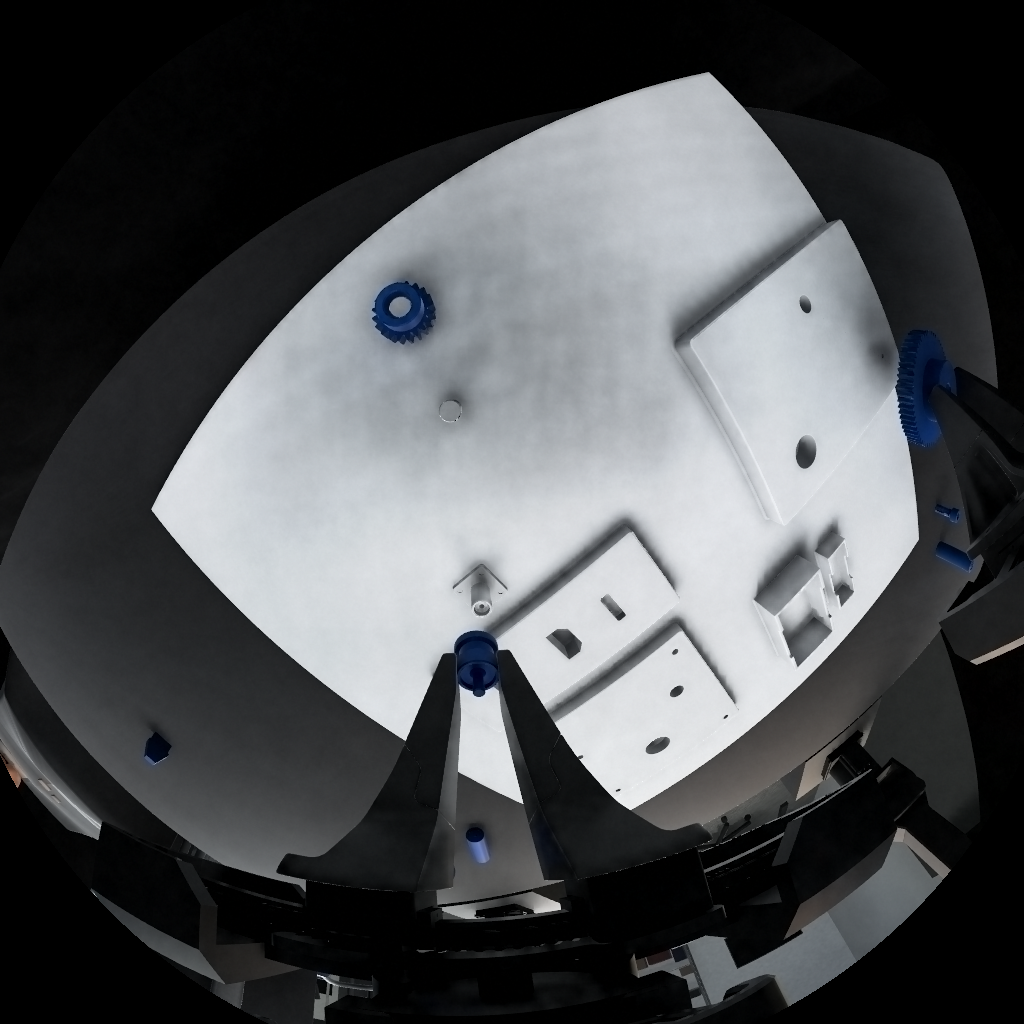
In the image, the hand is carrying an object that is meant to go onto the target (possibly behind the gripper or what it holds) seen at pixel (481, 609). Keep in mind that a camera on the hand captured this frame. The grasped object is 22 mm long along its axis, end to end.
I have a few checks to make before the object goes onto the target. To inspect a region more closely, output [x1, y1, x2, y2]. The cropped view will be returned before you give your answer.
[380, 550, 560, 730]
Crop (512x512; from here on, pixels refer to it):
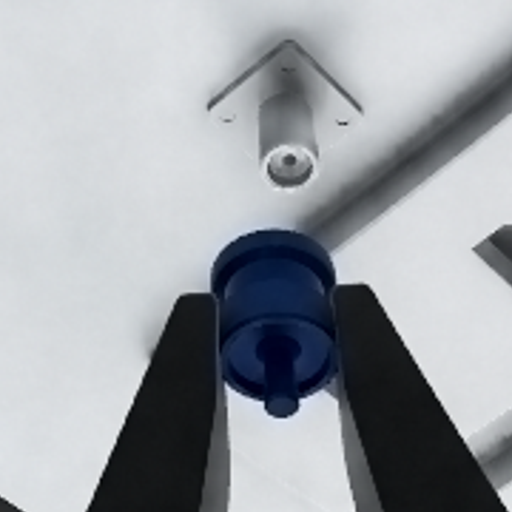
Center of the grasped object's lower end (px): (273, 276)
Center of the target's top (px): (290, 168)
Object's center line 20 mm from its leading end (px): (281, 394)
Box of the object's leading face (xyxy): [210, 226, 334, 322]
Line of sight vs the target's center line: 31 deg
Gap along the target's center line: 27.5 mm
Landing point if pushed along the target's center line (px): (266, 157)
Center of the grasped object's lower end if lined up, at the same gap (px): (301, 287)

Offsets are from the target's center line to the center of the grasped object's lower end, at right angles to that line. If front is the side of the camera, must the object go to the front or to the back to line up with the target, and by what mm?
To the back, 2.0 mm.

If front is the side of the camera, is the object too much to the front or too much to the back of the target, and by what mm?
Too much to the front, 2.0 mm.

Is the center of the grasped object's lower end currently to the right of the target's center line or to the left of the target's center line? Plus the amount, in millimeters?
Left, 3.2 mm

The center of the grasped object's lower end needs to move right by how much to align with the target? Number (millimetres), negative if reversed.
3.2

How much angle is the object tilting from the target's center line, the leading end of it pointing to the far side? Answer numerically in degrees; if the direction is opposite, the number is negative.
-1
